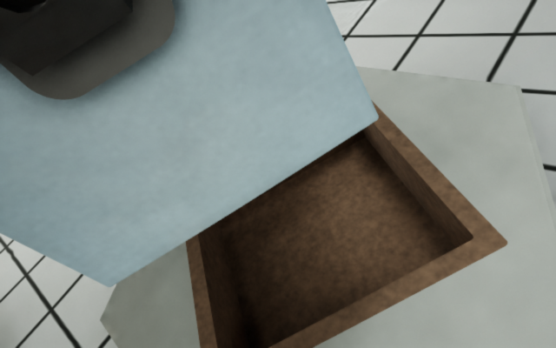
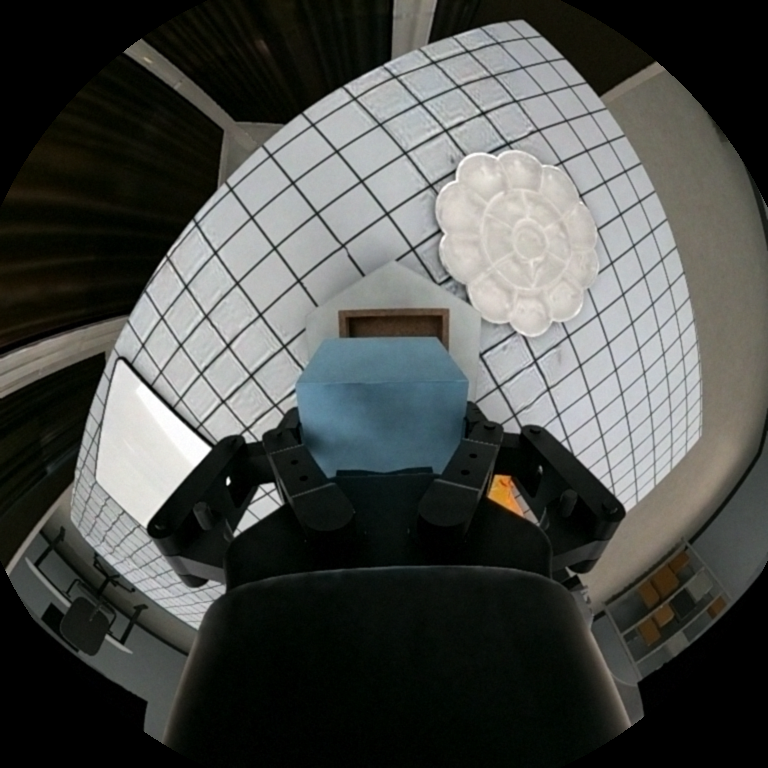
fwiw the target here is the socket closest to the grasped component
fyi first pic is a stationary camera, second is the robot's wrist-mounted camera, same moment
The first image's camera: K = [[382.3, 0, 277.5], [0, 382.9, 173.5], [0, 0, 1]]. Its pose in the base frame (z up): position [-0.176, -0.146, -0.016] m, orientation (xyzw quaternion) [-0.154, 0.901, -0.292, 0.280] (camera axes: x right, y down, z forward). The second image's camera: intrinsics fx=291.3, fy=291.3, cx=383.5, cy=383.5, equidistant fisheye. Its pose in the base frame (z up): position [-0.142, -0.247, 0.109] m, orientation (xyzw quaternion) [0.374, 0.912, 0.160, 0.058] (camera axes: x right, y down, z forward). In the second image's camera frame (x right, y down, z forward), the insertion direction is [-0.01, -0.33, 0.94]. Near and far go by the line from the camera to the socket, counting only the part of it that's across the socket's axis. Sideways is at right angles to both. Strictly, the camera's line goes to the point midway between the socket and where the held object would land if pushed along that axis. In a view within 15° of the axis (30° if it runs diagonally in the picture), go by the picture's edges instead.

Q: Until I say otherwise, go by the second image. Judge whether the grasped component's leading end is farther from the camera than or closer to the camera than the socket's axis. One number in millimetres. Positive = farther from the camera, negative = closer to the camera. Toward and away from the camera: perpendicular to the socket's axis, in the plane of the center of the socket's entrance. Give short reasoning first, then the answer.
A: The second image: leading end at [381, 388], socket at [394, 362]
The first image: leading end at [213, 123], socket at [298, 208]
Let g be the gap along the axis, d the offset away from the second image's camera, and s the offset to the right in the second image
s ≈ -11.5 mm
In the second image it looks 15.4 mm out along the axis: 0.27 g + 0.96 d + 0.09 s = 15.4
In the first image it looks 33.3 mm out along the axis: 0.67 g + 0.04 d - 0.74 s = 33.3
Solving: g = 36.6 mm, d = 6.8 mm
So: 6.8

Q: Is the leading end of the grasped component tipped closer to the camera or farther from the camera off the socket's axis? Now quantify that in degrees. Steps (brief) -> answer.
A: If it were straight, the grasped component would be seen about 20° from end-on
It's seen about 25° from end-on
Its rear end leans 25 - 20 = 5° farther from the camera, so its leading end points closer to the camera
So: 5° closer

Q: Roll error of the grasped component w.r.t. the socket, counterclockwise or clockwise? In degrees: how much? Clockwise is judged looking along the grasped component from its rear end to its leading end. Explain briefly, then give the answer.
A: Across its leading end, its midline runs from [328, 389] to [434, 387]
Matched to the socket, that would run from [328, 390] to [434, 387]
So it's rolled about 1° clockwise
So: 1° clockwise

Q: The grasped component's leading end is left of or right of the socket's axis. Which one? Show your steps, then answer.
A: Leading end at [381, 388], socket at [394, 362]
Gap along the axis ≈ 36.7 mm
Pushed straight in, it lands at [381, 372]
Its miss has a component of 14.7 px left
Scale that way ≈ 1.28 px/mm
Offset = 14.7 / 1.28 = 11.5 mm
So: left

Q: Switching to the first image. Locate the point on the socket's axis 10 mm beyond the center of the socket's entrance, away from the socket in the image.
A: [285, 190]

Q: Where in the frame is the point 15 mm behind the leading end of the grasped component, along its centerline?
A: [179, 85]

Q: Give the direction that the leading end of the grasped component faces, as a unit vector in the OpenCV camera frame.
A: [0.47, 0.57, 0.67]

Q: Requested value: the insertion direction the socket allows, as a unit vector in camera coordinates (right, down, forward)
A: [0.41, 0.61, 0.67]

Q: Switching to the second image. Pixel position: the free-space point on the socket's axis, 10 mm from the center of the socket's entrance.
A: [395, 366]

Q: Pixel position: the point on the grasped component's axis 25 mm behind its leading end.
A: [382, 406]

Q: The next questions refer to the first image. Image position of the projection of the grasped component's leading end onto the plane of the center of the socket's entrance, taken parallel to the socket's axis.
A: [269, 197]
